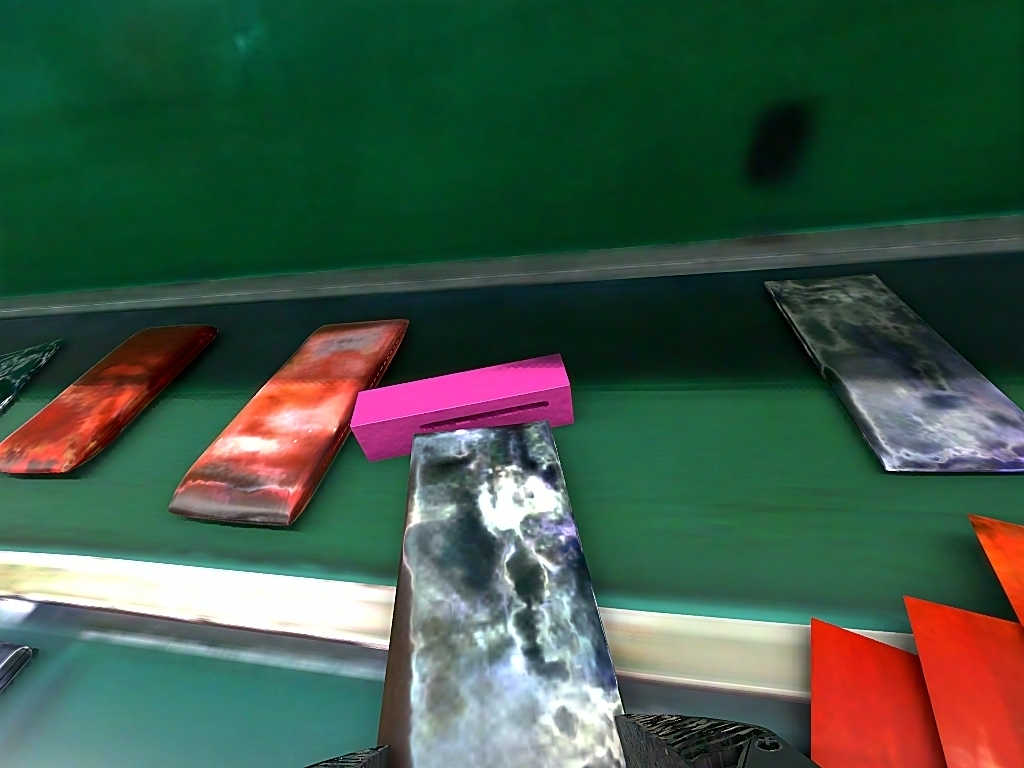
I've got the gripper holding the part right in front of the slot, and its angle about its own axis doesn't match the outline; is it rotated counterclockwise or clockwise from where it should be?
It's rotated 7° clockwise from where it should be.
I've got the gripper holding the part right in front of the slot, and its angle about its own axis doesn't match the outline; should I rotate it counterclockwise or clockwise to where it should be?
Rotate it 7° counterclockwise.
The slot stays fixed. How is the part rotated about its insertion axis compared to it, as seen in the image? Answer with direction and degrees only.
clockwise 7 degrees
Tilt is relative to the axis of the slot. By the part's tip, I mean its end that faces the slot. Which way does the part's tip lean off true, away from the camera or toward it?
Away
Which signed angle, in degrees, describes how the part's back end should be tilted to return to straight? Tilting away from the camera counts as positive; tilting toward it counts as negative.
+3°
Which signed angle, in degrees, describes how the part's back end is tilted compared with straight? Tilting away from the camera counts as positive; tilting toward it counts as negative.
-3°
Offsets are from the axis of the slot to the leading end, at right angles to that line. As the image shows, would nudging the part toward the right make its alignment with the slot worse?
No
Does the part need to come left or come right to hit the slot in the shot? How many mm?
Right, 1.9 mm
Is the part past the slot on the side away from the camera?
No
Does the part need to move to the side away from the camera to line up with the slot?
Yes
